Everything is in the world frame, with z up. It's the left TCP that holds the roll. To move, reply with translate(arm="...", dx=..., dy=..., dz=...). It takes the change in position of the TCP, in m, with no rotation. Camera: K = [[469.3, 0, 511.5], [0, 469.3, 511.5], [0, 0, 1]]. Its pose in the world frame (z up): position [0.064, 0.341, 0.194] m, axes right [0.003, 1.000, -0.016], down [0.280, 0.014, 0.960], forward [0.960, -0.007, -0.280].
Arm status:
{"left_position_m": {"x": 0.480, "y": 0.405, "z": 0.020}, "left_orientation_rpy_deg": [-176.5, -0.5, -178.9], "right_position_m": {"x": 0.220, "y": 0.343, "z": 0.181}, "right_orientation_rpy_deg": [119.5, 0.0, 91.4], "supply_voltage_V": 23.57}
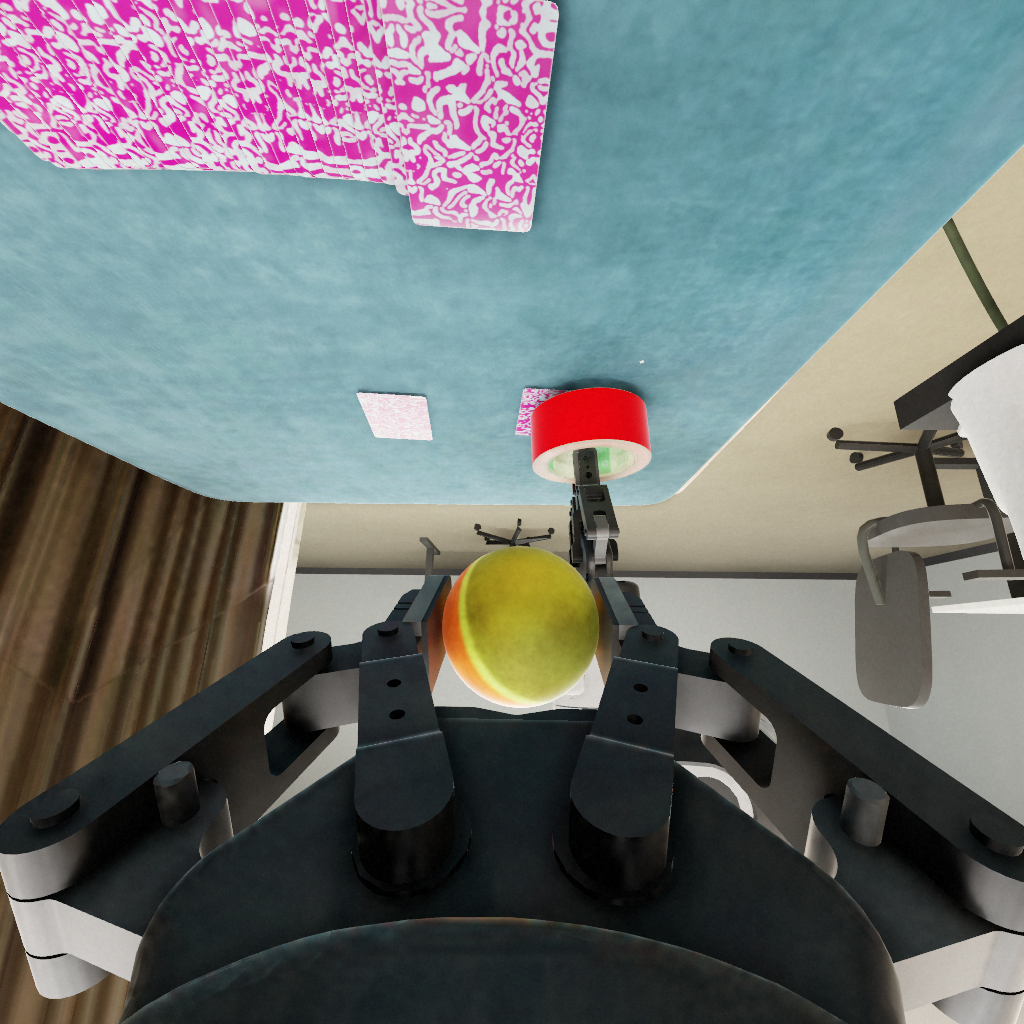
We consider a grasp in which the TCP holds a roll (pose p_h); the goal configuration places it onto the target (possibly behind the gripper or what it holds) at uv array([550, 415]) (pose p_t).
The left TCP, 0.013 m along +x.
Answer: translate(arm="left", dx=0.013, dy=0.000, dz=0.000)
